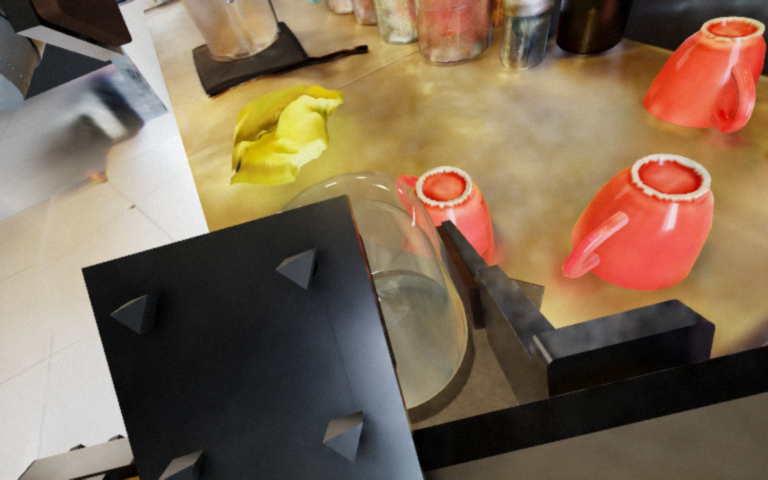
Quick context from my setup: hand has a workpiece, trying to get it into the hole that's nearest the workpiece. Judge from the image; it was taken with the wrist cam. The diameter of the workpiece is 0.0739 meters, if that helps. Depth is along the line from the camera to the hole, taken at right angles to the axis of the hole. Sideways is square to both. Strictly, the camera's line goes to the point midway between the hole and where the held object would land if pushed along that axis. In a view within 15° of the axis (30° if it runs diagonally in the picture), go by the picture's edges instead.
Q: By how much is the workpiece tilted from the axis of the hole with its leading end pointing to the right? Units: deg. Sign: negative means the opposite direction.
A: 1

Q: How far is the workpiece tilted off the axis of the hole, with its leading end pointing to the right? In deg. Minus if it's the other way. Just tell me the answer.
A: 1

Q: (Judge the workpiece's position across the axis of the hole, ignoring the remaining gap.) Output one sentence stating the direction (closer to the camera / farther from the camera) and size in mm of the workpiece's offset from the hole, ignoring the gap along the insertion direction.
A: The workpiece is 4.6 mm farther from the camera.

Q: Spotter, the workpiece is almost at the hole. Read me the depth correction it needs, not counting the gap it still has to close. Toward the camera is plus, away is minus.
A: +4.6 mm
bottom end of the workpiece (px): (390, 330)
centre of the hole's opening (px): (396, 340)
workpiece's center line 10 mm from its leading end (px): (386, 321)
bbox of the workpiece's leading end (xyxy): [319, 267, 467, 412]
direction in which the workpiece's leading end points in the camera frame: [0.21, 0.61, 0.76]
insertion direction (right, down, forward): [0.20, 0.61, 0.77]
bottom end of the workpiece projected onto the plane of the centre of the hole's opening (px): (391, 332)
